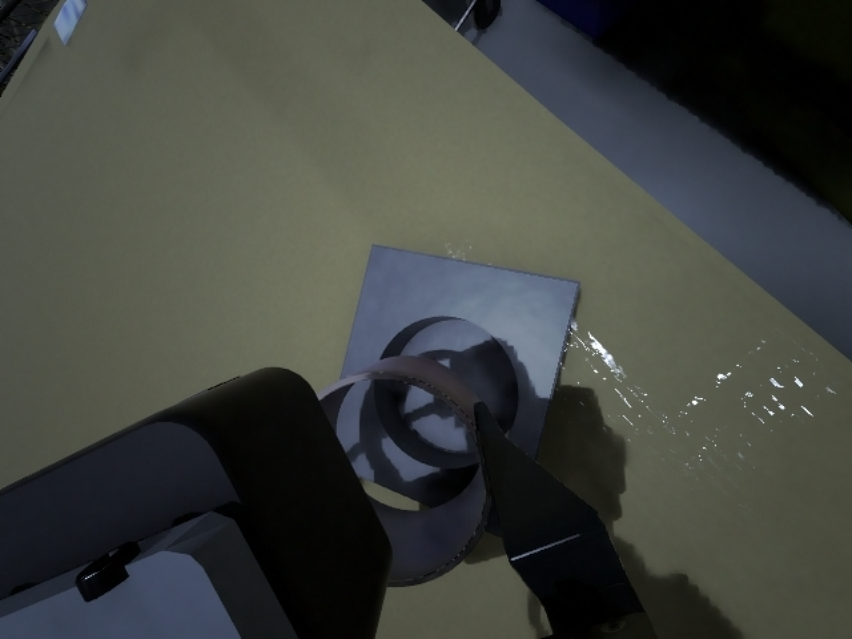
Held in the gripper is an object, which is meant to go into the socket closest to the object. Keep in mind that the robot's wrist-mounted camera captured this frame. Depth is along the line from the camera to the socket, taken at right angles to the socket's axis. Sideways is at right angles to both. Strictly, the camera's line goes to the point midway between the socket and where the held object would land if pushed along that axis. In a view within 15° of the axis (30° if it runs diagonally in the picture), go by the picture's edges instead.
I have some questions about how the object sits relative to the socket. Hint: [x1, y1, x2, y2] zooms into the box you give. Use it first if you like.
[230, 130, 670, 570]
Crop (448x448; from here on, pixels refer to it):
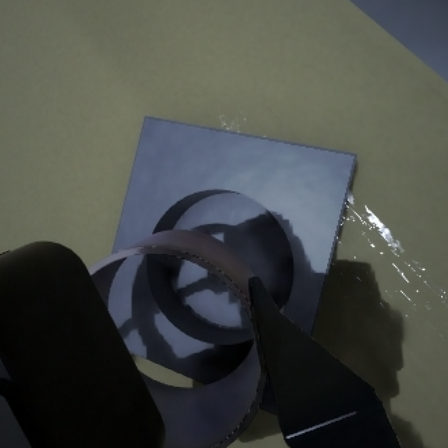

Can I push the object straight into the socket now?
No. Tilt the object's back end 10 deg up in the image and 6 deg away from the camera, pivoting on its leading end. Shift the object 12.4 mm up in the image and 20.8 mm towards the camera. Then slide it straight in.
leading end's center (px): (181, 311)
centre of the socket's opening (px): (215, 265)
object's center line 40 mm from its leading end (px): (160, 347)
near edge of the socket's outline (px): (282, 228)
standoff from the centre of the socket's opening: 18.2 mm
